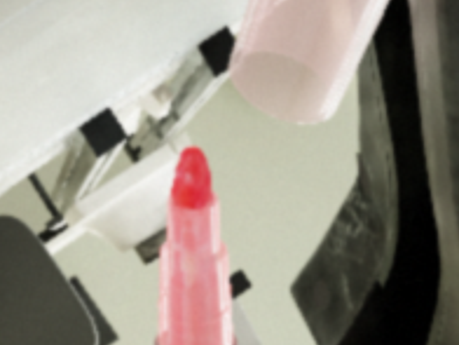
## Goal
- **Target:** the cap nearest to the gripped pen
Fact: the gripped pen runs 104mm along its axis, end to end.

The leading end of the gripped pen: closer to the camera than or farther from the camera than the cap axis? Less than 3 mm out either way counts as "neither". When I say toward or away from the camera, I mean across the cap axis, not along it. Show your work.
Leading end at (193, 147), cap at (284, 84)
Gap along the axis ≈ 8.5 mm
Pushed straight in, it lands at (214, 80)
Its miss has a component of 23.3 px closer to the camera
Scale that way ≈ 5.46 px/mm
Offset = 23.3 / 5.46 = 4.3 mm
Final answer: Closer

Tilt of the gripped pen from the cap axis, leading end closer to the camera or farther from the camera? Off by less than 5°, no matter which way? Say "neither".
Farther

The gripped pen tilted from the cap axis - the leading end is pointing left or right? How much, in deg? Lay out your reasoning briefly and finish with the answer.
Leading end at (193, 147)
20 mm back along its center line: (195, 301)
If it were straight, that would be at (153, 271)
The difference has a component of 50.2 px right
At about 7.78 px/mm, that's 50.2 / 7.78 = 6.5 mm
Its back end leans asin(6.5 / 20) = 19° that way, so its leading end points left
Final answer: Left, 19°

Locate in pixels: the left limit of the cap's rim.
(237, 64)

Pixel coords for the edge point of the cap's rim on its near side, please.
(275, 112)

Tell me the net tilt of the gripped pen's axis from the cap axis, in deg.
22°
